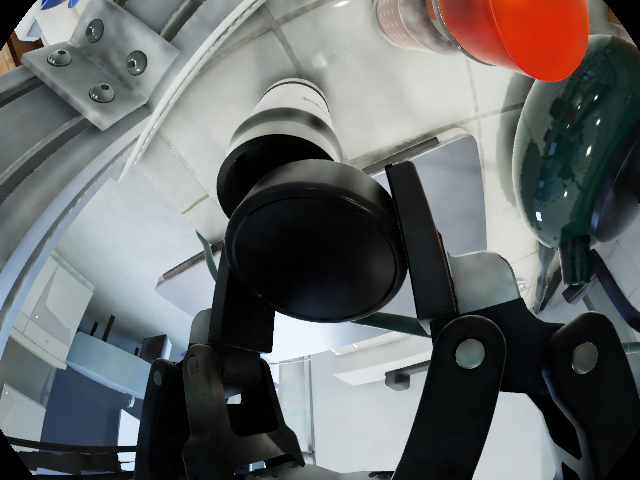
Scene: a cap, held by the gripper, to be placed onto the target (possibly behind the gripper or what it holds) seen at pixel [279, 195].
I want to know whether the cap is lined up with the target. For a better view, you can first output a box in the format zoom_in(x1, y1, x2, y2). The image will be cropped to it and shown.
zoom_in(160, 30, 470, 340)
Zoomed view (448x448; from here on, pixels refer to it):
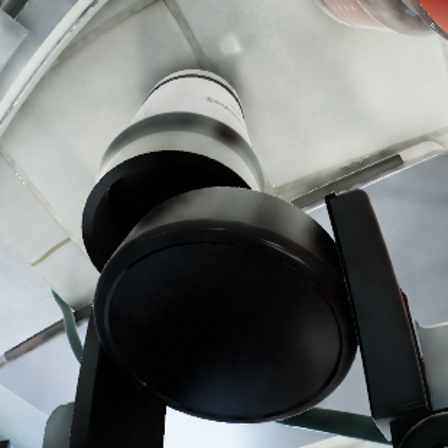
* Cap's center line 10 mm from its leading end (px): x=222, y=333
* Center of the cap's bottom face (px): x=231, y=298
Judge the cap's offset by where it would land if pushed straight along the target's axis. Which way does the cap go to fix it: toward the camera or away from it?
Toward the camera, 3.6 mm.
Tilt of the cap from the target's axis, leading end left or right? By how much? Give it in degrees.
11 degrees right
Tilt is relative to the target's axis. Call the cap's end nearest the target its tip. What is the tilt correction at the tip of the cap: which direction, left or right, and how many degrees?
Left, 11°
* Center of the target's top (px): x=172, y=239
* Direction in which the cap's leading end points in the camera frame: [0.15, -0.62, 0.77]
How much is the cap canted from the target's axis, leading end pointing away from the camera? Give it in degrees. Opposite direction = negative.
4
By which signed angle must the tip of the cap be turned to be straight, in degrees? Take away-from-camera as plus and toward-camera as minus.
-4°
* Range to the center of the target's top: 7.9 cm
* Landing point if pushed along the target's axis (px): x=229, y=255
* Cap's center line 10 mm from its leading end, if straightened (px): x=233, y=338
